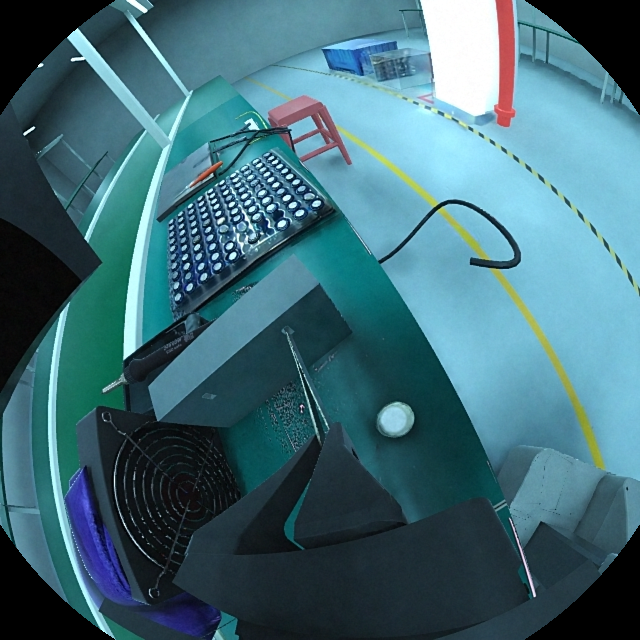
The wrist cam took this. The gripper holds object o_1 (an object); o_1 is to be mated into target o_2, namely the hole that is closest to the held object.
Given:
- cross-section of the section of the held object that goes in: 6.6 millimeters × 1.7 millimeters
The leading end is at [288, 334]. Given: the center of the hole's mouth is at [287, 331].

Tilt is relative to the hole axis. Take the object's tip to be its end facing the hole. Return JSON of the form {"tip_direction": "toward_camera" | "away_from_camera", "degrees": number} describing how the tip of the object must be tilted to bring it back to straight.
{"tip_direction": "away_from_camera", "degrees": 2.3}
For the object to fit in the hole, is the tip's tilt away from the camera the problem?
No
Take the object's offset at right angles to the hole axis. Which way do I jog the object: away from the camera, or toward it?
away
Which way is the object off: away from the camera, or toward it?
toward
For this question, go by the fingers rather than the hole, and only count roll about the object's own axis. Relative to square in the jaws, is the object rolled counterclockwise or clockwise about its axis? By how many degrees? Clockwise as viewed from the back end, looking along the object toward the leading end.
Hard to tell from this view: somewhere between 24.0° clockwise and 15.0° counterclockwise. A closer look or another angle would help.
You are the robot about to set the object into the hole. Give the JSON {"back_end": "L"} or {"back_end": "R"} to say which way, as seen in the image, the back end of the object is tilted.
{"back_end": "L"}
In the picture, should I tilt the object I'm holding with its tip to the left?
Yes
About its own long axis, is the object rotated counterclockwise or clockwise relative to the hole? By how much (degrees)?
Hard to tell from this view: probably between 13.0° clockwise and 26.0° counterclockwise. A closer look or another angle would help.
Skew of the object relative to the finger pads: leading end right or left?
Left
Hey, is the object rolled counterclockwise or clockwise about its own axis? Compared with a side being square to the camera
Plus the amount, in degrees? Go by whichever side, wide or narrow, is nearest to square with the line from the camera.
Unclear from this view: probably between 9.0° clockwise and 31.0° counterclockwise. A closer look or another angle would help.
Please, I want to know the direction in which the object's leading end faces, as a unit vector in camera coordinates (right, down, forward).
[-0.36, -0.80, 0.47]
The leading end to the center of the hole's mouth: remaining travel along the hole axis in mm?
4.9 mm
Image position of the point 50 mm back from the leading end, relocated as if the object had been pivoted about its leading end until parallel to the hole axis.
[339, 409]
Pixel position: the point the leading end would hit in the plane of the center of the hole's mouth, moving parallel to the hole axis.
[284, 327]
